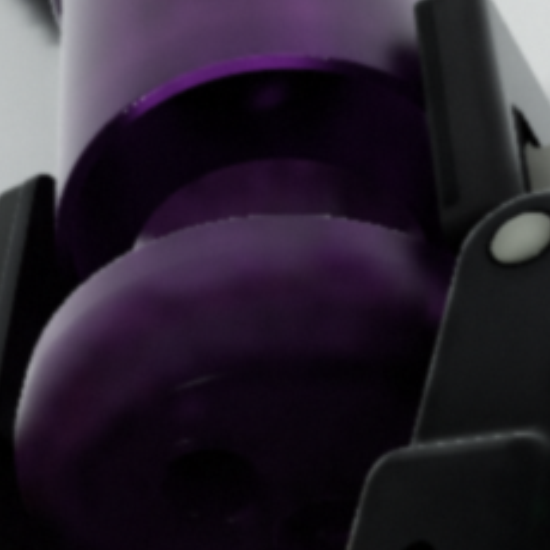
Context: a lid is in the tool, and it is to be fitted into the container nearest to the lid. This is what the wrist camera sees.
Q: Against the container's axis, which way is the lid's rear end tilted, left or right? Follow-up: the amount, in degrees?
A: Left, 4°
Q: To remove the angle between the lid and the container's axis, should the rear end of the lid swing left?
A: No
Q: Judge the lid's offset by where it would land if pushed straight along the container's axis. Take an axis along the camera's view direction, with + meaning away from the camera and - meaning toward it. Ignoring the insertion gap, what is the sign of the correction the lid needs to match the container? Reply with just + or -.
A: -
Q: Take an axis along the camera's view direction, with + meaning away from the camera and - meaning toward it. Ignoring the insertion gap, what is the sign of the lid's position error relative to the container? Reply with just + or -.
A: +
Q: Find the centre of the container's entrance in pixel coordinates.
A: (276, 239)
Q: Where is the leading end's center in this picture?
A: (280, 278)
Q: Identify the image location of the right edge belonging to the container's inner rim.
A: (478, 212)
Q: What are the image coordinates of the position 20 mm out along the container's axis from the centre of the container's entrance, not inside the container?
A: (295, 385)
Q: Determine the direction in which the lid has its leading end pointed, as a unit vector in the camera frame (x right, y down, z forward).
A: [-0.02, -0.65, 0.76]
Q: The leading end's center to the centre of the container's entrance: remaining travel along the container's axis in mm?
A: 3 mm
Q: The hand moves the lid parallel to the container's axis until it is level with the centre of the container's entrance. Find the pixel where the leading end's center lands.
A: (278, 257)
